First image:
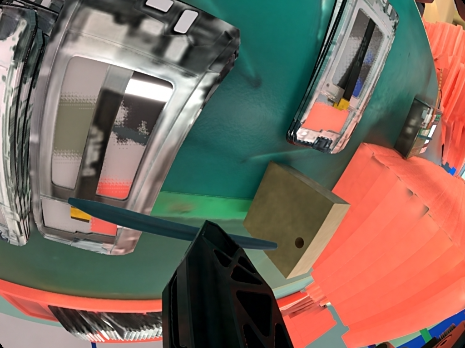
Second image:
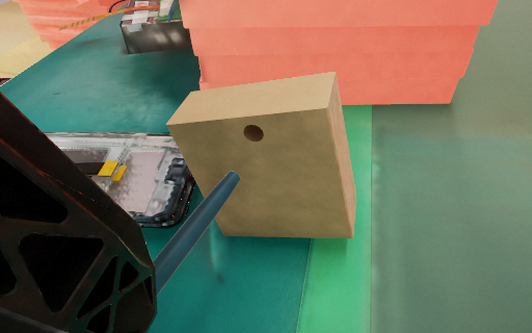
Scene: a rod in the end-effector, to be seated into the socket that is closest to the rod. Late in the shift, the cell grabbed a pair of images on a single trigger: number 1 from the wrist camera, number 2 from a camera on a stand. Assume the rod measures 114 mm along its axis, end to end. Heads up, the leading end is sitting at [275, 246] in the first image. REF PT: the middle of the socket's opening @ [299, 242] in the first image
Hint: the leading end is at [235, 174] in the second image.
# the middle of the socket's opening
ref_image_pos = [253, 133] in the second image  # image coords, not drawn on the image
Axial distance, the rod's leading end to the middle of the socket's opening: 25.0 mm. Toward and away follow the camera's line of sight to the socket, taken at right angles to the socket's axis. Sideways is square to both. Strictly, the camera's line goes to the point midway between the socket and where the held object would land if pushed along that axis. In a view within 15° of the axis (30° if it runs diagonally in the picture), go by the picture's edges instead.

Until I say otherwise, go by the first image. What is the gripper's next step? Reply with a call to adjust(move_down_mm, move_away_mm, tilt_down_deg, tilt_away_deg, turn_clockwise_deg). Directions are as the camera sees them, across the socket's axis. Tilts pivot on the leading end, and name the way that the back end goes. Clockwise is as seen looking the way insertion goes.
adjust(0.0, -0.2, 8, 10, 0)

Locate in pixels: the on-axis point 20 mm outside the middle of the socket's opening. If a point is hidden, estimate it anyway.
[280, 245]

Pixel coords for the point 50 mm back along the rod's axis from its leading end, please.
[212, 237]

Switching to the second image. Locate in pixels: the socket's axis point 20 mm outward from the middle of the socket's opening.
[238, 165]

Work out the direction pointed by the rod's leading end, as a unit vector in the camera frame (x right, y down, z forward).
[0.45, -0.63, 0.64]

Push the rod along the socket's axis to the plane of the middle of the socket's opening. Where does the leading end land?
[254, 133]

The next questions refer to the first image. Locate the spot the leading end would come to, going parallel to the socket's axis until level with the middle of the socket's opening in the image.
[299, 242]

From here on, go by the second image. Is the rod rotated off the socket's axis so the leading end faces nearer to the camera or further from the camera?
nearer

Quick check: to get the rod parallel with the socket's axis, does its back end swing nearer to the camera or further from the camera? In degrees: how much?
nearer, 6°
